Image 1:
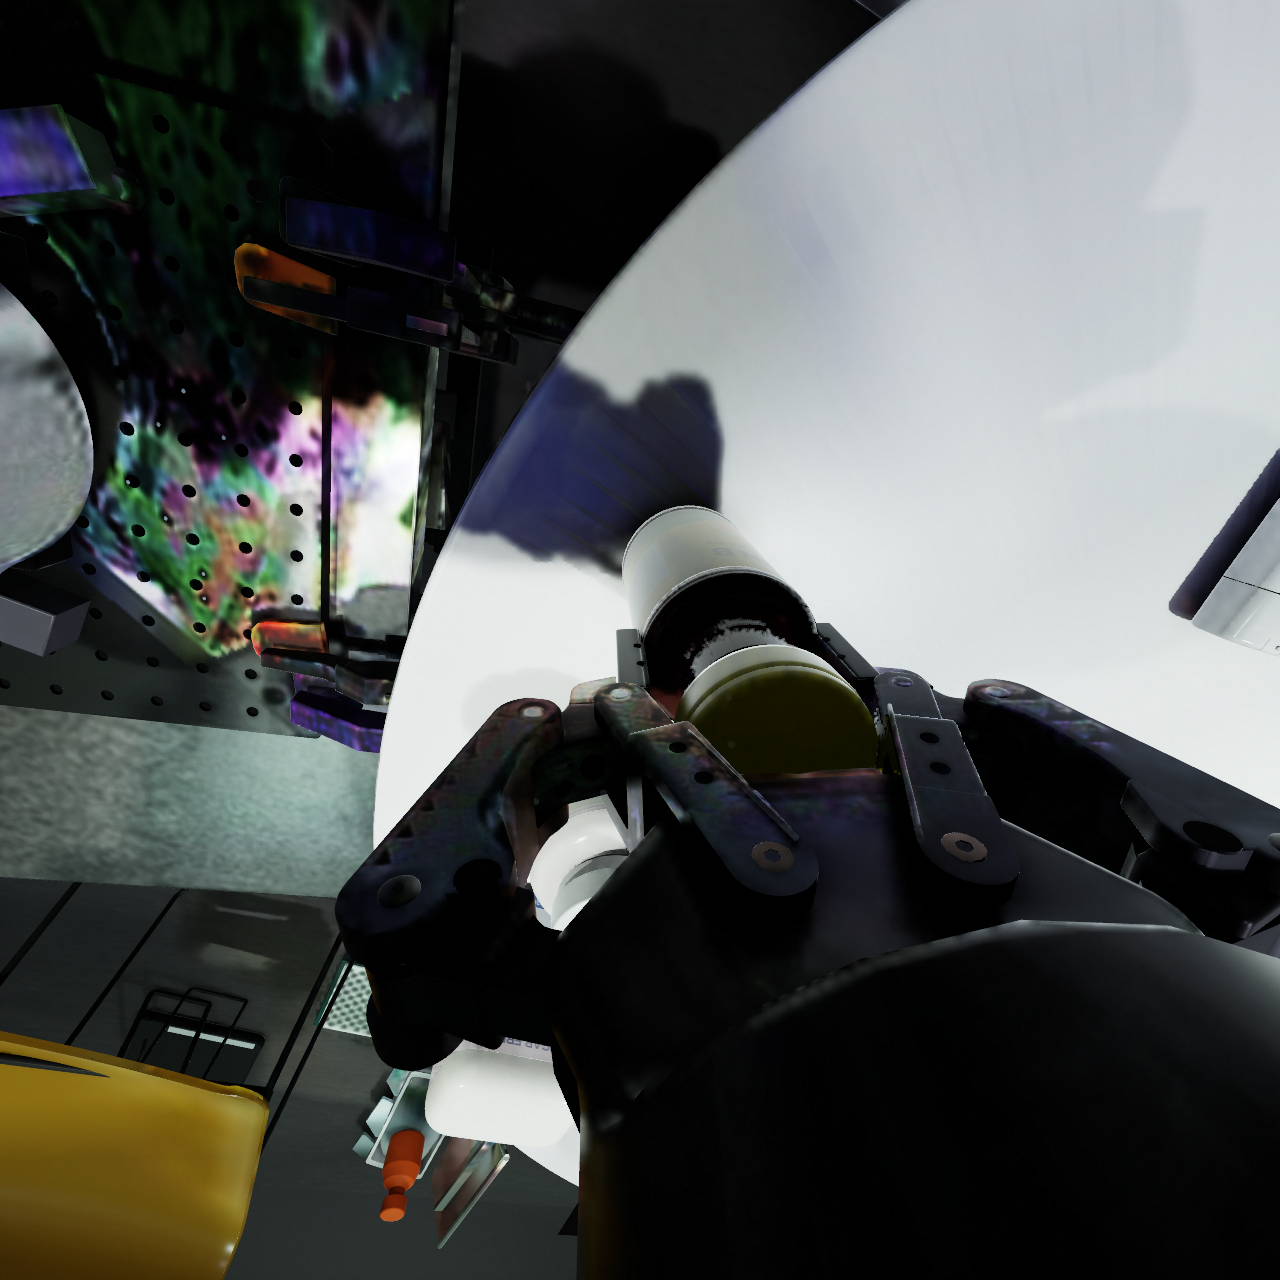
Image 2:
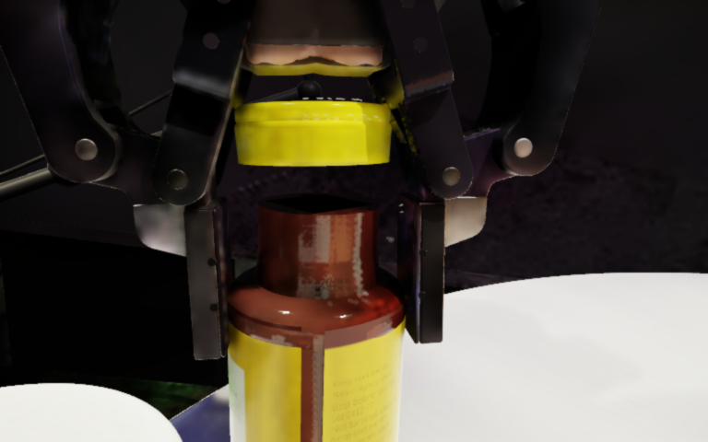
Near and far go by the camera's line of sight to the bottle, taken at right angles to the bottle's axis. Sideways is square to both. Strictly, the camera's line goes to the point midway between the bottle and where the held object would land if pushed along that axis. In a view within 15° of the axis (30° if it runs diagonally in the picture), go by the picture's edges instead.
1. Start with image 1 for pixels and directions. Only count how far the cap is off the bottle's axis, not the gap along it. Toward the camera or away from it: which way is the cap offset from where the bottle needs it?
Toward
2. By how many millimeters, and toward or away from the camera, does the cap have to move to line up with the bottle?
1.7 mm away from the camera.
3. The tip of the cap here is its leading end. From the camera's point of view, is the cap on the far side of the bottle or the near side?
The near side
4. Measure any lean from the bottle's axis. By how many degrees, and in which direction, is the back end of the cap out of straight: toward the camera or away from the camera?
3.1°, toward the camera
